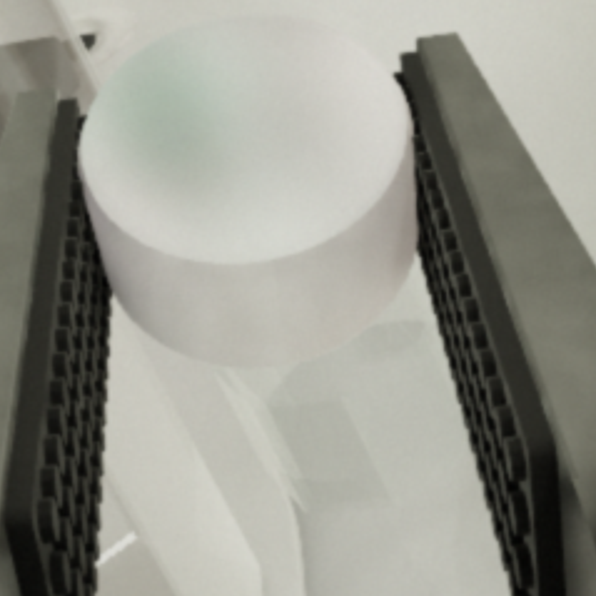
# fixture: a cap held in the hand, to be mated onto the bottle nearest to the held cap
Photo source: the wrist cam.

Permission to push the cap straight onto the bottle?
No. Swing the cap's top 10.3 degrees left and 24.0 degrees away from the camera, pivoting on its bottom. Shift the cap 3.0 mm right and 1.1 mm toward the camera. Then slide it straight on.
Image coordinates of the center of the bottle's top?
(329, 323)
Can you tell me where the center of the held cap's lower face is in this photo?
(260, 244)
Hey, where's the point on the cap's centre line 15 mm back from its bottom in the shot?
(246, 153)
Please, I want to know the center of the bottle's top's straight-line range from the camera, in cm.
19.1 cm
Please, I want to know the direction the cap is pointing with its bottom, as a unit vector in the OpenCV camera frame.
[0.10, 0.64, 0.76]
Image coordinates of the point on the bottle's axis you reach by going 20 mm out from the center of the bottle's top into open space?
(260, 175)
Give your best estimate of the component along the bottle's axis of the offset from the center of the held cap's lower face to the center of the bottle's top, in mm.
12.0 mm
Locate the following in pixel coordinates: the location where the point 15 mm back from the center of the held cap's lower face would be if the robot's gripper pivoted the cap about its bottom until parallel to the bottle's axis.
(205, 129)
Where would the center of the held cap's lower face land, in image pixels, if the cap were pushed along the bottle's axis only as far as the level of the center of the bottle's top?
(302, 330)
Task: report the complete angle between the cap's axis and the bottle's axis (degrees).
26.0 degrees
